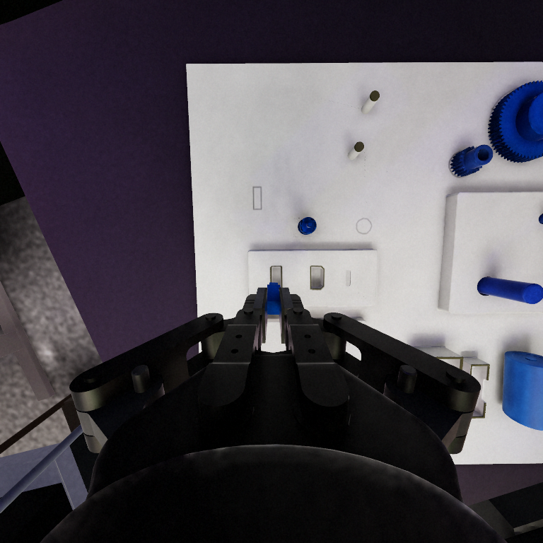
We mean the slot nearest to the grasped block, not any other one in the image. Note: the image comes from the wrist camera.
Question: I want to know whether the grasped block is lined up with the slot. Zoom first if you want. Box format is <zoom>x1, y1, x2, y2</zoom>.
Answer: <zoom>220, 240, 320, 340</zoom>
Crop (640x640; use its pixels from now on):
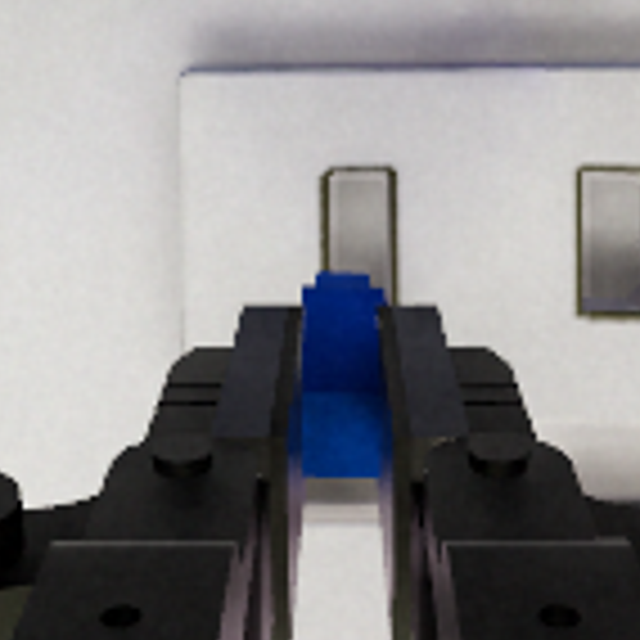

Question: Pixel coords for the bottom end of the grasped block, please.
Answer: [343, 341]

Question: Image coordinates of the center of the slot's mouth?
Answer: [360, 244]

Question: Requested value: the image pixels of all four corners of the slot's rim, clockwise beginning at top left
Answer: [328, 173], [389, 172], [391, 314], [331, 315]

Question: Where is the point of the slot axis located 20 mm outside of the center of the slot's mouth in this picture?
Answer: [364, 265]

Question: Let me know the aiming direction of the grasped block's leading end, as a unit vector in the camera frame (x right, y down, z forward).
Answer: [0.00, -0.28, 0.96]

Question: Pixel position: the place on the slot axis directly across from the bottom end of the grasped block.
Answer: [367, 277]

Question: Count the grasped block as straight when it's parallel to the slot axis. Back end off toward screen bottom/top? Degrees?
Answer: Toward screen bottom, 11°

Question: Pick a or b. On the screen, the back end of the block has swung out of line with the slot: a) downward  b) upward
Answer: a

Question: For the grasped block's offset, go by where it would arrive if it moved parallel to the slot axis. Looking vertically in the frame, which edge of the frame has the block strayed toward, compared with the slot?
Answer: The bottom edge

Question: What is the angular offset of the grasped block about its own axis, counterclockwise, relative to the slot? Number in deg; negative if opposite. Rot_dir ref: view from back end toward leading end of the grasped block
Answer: 0
